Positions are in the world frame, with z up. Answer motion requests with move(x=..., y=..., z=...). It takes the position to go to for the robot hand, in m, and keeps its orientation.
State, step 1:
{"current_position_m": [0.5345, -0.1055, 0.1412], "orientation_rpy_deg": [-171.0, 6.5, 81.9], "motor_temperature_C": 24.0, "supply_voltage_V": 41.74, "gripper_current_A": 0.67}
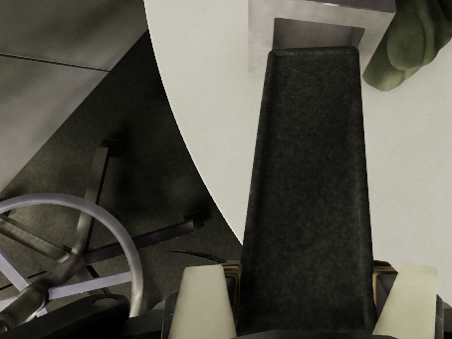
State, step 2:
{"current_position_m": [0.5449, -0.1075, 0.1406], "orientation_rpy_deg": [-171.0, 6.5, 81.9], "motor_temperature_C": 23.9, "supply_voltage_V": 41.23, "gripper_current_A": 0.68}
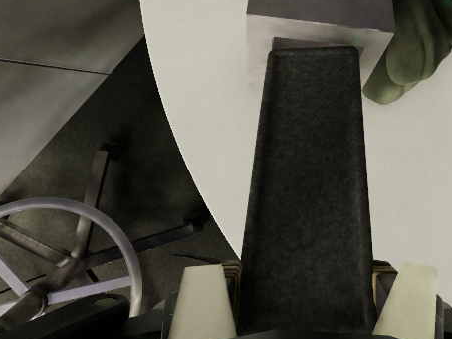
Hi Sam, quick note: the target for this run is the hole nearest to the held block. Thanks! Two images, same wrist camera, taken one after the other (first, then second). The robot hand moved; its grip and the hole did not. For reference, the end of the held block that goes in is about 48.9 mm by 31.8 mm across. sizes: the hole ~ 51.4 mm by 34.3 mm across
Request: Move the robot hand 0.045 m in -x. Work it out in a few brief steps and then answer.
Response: Now at [0.5449, -0.1075, 0.1406]
Move by [-0.0450, 0.0000, 0.0000]
x: 0.5449 - 0.0450 = 0.4999
y: -0.1075 + 0.0000 = -0.1075
z: 0.1406 + 0.0000 = 0.1406
So: move(x=0.4999, y=-0.1075, z=0.1406)
